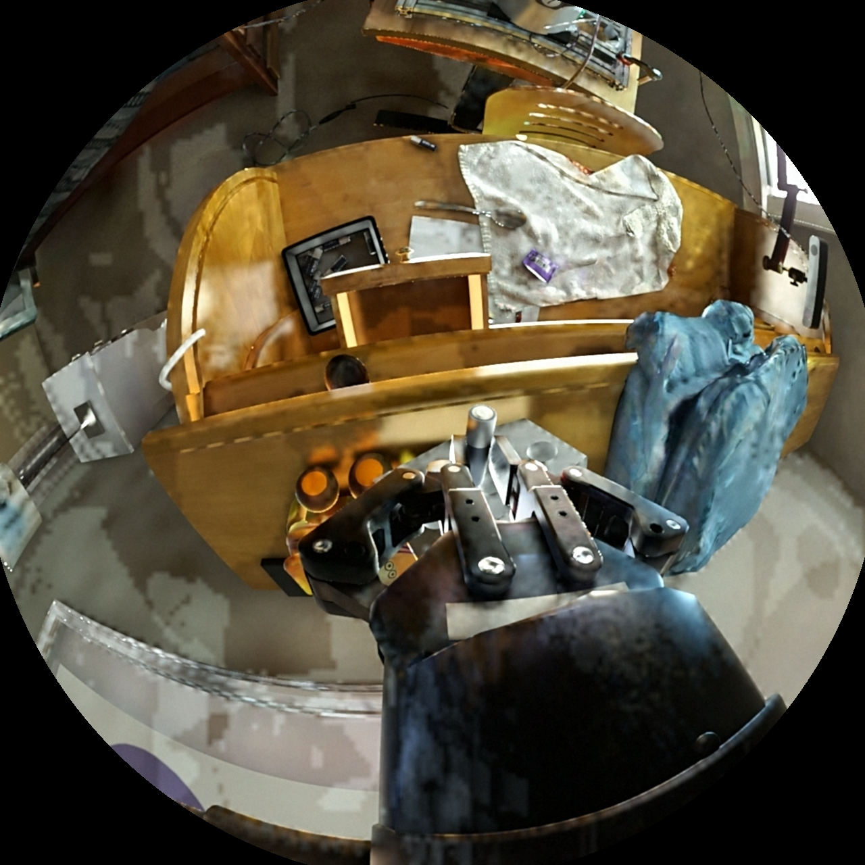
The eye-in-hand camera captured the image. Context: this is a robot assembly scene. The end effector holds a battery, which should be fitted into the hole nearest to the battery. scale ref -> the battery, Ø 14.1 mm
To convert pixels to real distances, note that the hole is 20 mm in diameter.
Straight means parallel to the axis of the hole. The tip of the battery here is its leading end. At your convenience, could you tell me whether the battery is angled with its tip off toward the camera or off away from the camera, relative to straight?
Away
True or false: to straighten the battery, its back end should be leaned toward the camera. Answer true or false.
false
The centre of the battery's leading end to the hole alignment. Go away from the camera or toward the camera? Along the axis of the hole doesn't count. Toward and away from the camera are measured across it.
Toward
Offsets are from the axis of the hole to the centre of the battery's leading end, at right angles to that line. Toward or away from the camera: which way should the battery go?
Toward the camera
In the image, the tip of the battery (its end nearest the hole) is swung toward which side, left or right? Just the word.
left
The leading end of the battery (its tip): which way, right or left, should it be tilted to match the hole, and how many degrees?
Right, 16°
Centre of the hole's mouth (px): (494, 481)
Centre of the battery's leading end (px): (471, 478)
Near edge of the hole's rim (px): (496, 493)
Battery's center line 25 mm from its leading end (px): (476, 448)
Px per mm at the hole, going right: 1.7
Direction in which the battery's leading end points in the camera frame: [-0.02, 0.76, 0.65]
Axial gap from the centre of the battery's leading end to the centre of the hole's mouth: 4.0 mm
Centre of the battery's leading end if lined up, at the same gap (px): (493, 477)
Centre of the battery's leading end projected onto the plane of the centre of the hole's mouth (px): (472, 483)
